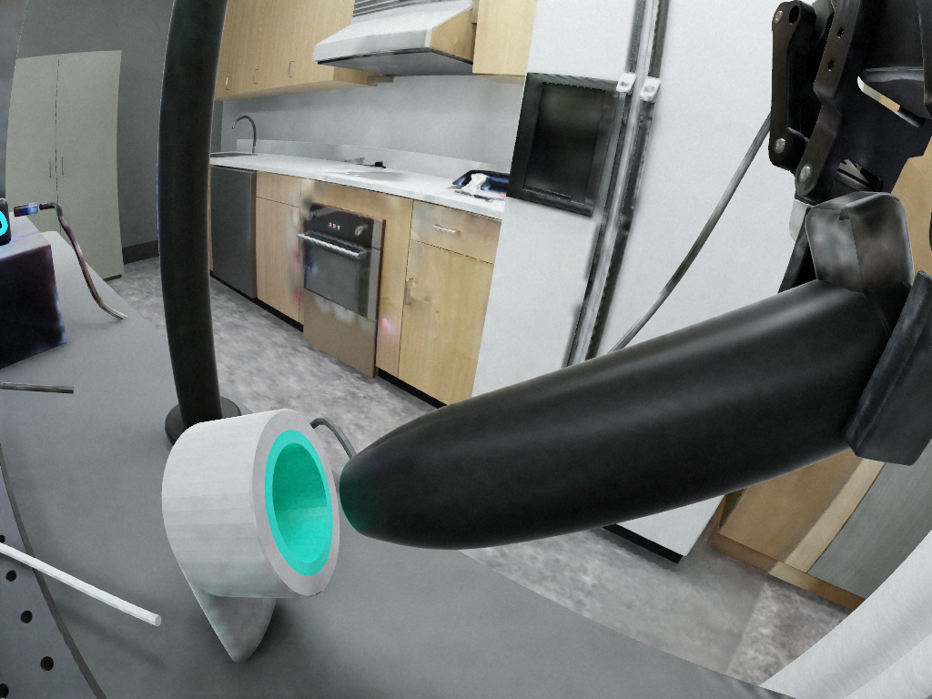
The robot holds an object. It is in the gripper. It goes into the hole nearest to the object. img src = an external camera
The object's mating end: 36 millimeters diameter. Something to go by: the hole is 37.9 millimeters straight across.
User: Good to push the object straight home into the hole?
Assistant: No. Swing the object's tail end 2° down in the image and 20° away from the camera, pivoting on its leading end. Then guide it straight in.
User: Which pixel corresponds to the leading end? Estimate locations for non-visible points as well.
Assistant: [364, 496]
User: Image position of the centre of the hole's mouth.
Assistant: [303, 502]
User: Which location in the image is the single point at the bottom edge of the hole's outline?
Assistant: [312, 561]
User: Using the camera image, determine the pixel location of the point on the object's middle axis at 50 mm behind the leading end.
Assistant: [521, 463]
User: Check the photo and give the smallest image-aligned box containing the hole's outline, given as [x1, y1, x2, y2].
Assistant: [272, 442, 328, 562]
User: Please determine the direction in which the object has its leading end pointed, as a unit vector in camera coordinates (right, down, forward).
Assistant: [-0.88, 0.31, 0.37]
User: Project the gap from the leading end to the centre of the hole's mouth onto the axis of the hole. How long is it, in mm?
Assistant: 20.7 mm
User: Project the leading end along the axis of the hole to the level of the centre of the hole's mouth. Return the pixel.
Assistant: [302, 503]
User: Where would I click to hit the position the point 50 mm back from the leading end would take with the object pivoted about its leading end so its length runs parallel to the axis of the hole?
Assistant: [532, 469]
